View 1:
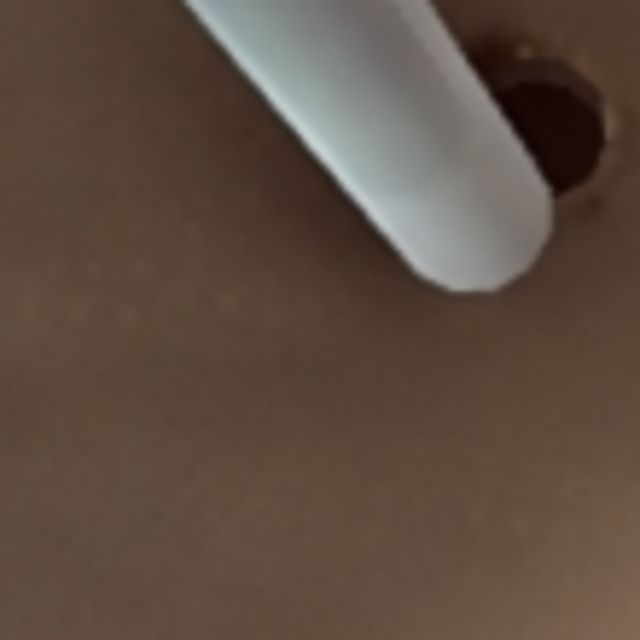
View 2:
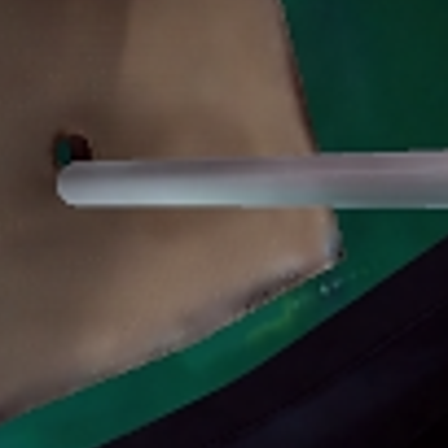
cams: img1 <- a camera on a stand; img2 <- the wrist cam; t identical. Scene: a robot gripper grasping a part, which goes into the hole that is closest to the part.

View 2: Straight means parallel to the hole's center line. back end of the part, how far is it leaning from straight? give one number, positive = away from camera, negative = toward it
-7°
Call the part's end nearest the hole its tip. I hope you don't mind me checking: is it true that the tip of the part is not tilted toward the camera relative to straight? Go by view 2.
Yes
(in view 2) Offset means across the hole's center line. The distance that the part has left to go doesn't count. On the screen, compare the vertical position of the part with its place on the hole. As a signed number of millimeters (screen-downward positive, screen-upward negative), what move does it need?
-3.3 mm
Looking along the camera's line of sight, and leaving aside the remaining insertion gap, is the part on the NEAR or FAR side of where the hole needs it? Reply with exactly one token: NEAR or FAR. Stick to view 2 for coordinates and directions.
NEAR
